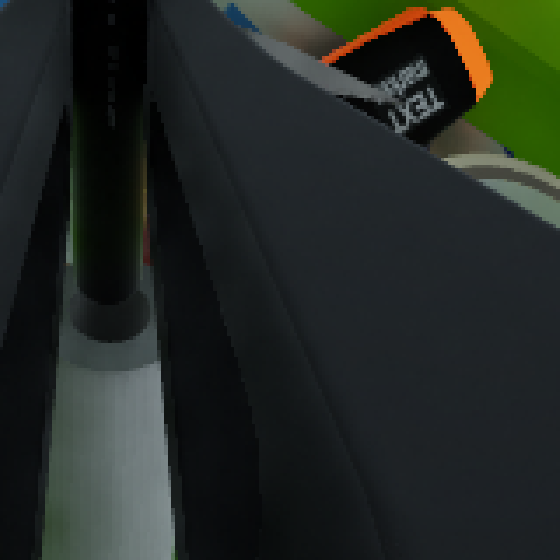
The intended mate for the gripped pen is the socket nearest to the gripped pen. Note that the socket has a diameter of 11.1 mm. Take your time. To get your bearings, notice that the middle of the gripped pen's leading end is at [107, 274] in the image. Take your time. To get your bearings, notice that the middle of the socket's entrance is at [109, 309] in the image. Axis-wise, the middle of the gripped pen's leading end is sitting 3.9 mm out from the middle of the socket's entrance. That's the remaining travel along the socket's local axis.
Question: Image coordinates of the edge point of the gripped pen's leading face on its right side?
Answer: [142, 275]

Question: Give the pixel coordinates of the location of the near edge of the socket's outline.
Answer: [108, 342]

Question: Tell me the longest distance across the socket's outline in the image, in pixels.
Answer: 84

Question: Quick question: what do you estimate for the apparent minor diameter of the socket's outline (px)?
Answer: 63

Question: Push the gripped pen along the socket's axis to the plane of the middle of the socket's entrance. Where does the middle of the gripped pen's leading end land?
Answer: [107, 298]

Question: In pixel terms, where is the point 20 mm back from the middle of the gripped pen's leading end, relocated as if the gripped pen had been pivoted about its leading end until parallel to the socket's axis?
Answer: [112, 144]

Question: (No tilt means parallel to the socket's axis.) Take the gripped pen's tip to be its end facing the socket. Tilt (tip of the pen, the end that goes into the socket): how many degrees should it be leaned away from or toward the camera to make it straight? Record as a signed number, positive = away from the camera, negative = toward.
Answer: -17°

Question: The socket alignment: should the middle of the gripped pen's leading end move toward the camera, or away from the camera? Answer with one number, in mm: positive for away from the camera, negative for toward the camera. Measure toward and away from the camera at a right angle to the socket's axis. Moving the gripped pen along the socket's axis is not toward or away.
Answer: -2

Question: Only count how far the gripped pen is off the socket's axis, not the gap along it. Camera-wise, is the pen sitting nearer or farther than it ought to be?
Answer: farther
